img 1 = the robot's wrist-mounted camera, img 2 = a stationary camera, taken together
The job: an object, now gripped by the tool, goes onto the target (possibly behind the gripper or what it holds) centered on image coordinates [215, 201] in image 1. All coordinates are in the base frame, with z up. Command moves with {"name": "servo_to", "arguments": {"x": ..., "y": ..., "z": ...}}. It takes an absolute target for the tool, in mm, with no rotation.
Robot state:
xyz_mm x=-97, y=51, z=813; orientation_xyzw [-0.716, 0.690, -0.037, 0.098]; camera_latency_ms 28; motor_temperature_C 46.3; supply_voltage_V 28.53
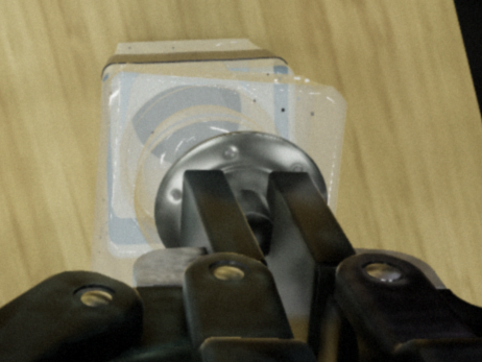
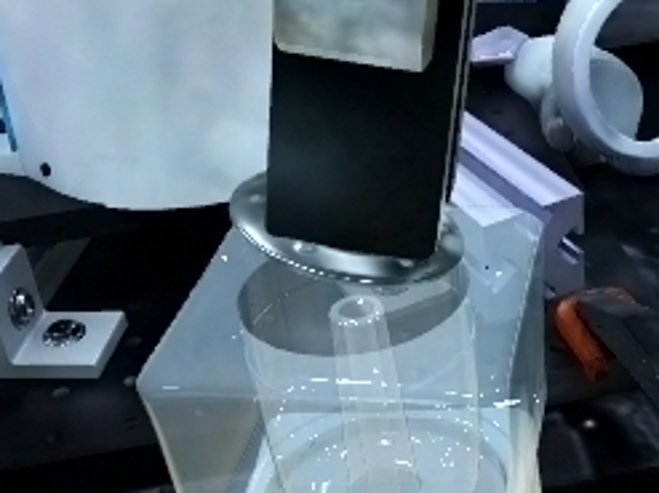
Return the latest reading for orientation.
[-0.716, 0.690, -0.037, 0.098]

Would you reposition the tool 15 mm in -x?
{"name": "servo_to", "arguments": {"x": -112, "y": 51, "z": 813}}
